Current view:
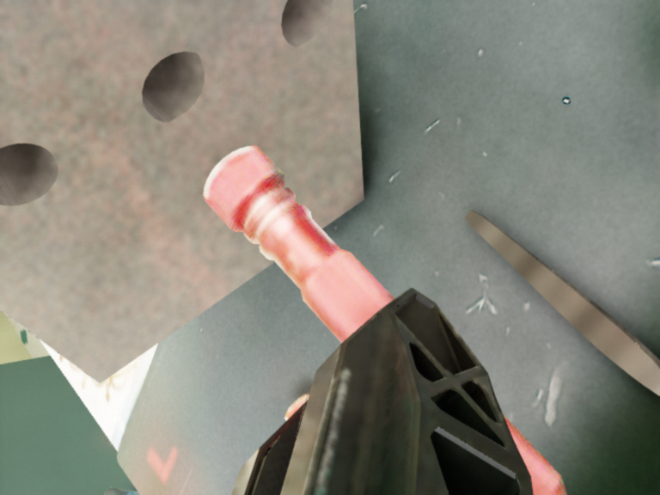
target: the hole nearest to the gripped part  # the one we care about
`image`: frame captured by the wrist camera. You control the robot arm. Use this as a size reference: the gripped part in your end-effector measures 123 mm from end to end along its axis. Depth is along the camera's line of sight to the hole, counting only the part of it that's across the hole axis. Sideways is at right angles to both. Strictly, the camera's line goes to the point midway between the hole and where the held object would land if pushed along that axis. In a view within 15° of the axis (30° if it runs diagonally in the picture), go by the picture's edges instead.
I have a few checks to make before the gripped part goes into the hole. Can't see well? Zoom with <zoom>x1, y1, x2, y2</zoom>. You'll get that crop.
<zoom>40, 0, 430, 390</zoom>
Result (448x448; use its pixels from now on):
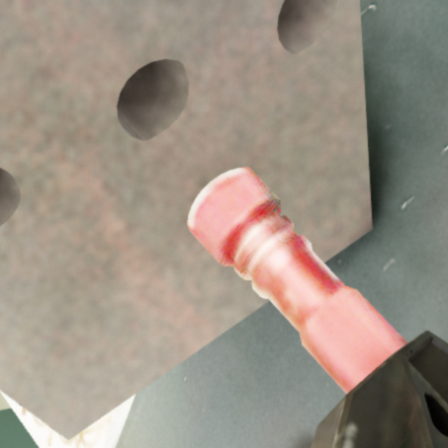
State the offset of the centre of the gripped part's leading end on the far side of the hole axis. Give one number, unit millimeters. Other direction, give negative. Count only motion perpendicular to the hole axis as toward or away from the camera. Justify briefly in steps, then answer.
Leading end at [216, 197], hole at [154, 100]
Gap along the axis ≈ 23.4 mm
Pushed straight in, it lands at [151, 126]
Its miss has a component of 17.4 px away from the camera
Scale that way ≈ 4.16 px/mm
Offset = 17.4 / 4.16 = 4.2 mm
So: 4.2
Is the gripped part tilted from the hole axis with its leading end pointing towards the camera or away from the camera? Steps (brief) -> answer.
Leading end at [216, 197]
30 mm back along its center line: [328, 319]
If it were straight, that would be at [318, 310]
The difference has a component of 15.4 px away from the camera
At about 2.7 px/mm, that's 15.4 / 2.7 = 5.7 mm
Its tail end leans asin(5.7 / 30) = 11° that way, so its leading end points towards the camera
So: Towards
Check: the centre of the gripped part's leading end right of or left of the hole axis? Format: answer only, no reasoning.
Left
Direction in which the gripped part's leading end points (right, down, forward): [-0.66, -0.70, 0.27]
